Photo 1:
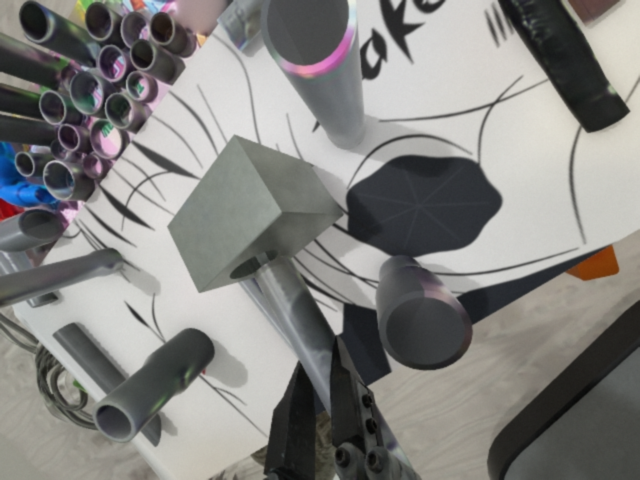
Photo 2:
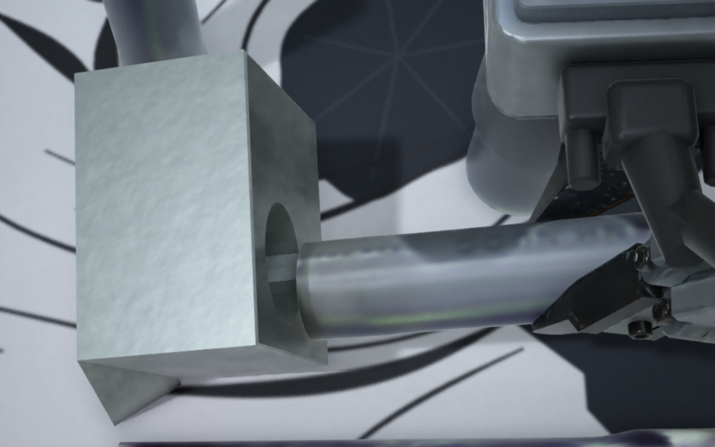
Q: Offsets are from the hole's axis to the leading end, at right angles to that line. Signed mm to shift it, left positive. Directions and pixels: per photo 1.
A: 8.6 mm
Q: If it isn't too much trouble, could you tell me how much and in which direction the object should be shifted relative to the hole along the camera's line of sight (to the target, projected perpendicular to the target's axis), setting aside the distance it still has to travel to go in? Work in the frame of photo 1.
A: 17.1 mm toward the camera
